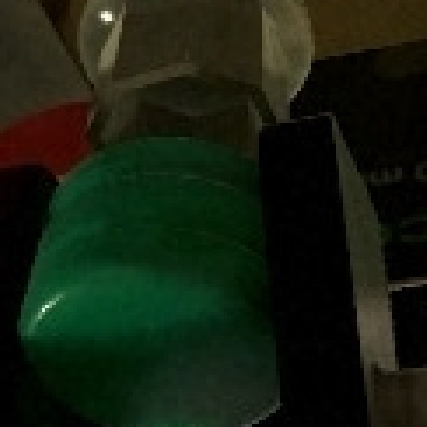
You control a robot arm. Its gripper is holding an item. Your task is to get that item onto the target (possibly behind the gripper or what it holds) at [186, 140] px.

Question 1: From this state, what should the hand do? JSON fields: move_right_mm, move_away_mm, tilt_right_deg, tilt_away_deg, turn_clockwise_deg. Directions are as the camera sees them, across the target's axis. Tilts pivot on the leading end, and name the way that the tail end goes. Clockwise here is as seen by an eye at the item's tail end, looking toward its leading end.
{"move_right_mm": 0.0, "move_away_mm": -4.7, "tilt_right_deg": 2, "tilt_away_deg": 4, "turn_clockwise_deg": 0}
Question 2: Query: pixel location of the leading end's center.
(177,234)
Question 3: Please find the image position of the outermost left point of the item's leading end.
(48,217)
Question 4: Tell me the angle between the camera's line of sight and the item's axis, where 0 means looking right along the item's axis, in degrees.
45
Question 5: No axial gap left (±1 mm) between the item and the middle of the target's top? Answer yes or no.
no
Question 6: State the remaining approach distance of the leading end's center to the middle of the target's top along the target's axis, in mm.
8.5 mm
